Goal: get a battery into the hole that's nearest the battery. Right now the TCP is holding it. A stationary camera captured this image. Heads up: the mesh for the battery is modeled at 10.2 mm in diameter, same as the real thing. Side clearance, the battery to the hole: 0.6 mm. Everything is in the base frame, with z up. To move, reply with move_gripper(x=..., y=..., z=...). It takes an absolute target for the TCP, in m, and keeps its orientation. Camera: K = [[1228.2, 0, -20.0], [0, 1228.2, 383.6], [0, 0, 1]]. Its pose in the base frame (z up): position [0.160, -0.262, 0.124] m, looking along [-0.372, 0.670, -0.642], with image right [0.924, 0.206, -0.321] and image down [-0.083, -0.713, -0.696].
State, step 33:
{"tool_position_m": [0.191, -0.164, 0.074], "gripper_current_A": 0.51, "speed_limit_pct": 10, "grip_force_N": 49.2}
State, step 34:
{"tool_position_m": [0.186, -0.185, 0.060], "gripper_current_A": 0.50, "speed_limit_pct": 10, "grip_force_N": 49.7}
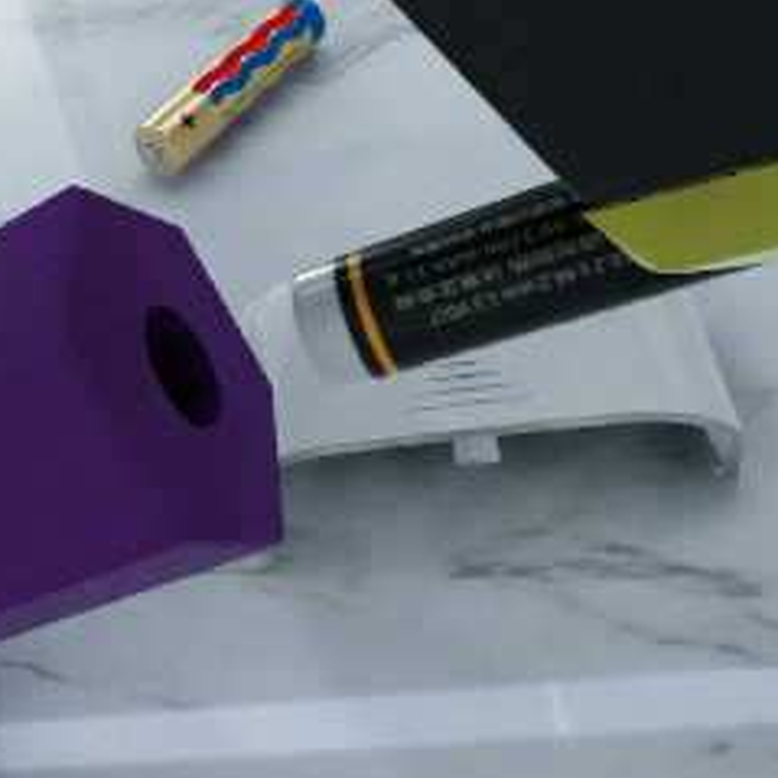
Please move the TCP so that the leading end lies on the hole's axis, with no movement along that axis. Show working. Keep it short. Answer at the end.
Now at [0.186, -0.185, 0.060]
Move by [-0.001, 0.001, 0.002]
x: 0.186 - 0.001 = 0.185
y: -0.185 + 0.001 = -0.184
z: 0.060 + 0.002 = 0.062
Answer: move_gripper(x=0.185, y=-0.184, z=0.062)
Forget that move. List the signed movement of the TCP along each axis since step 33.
[-0.005, -0.021, -0.014]
